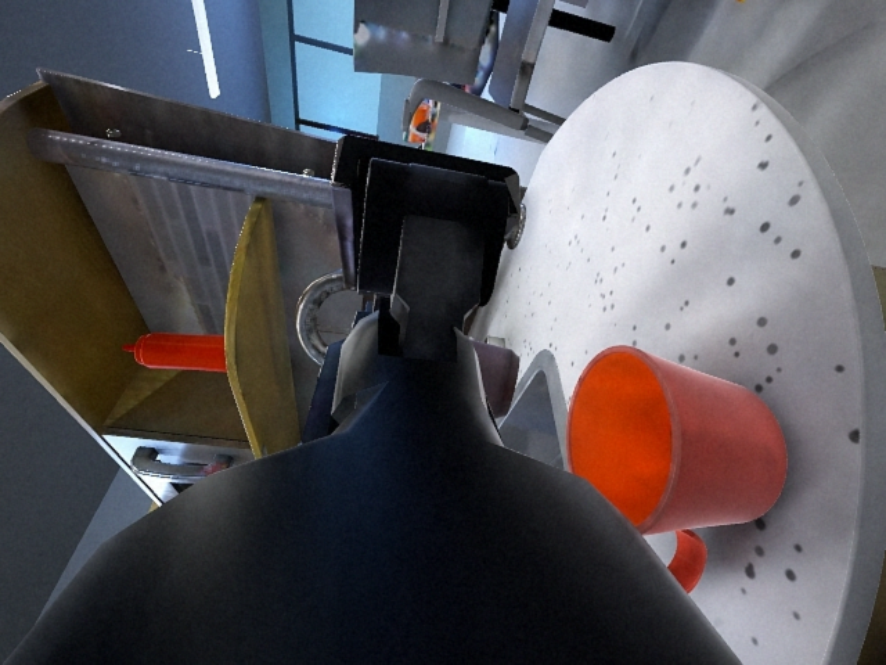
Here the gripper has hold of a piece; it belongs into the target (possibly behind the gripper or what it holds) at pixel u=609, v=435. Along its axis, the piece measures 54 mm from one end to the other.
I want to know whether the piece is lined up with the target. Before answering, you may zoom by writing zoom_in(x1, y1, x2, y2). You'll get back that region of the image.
zoom_in(420, 230, 760, 570)
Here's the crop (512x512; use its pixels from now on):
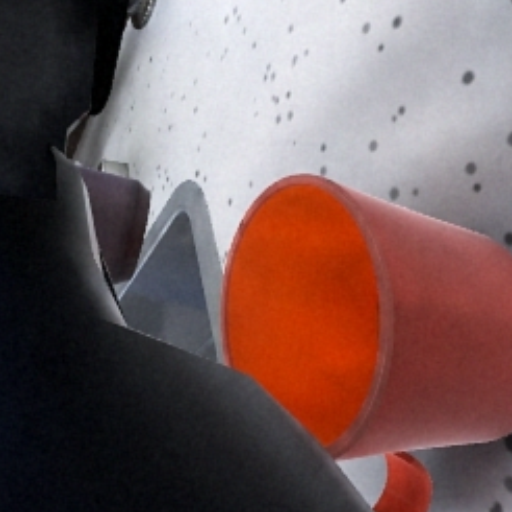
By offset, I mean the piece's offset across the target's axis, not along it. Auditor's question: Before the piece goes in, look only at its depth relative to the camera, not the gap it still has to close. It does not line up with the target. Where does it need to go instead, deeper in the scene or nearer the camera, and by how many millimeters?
Nearer the camera, 30.1 mm
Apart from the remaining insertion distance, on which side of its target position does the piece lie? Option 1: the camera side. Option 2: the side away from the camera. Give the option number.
2
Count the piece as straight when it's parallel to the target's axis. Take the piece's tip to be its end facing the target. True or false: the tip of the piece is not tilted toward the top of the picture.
True
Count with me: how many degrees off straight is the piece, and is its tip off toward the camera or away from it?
14 degrees, toward the camera.
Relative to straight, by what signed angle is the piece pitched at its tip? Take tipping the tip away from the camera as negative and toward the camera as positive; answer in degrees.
+14°
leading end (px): (139, 235)
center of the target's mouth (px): (285, 309)
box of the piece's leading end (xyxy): [128, 188, 151, 283]
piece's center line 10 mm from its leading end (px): (102, 226)
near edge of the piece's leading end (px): (145, 232)
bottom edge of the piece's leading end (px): (129, 283)
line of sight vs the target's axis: 57°
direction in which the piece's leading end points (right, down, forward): [0.97, 0.23, -0.11]
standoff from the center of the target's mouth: 22.8 mm
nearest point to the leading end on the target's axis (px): (183, 297)
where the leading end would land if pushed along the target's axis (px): (221, 247)
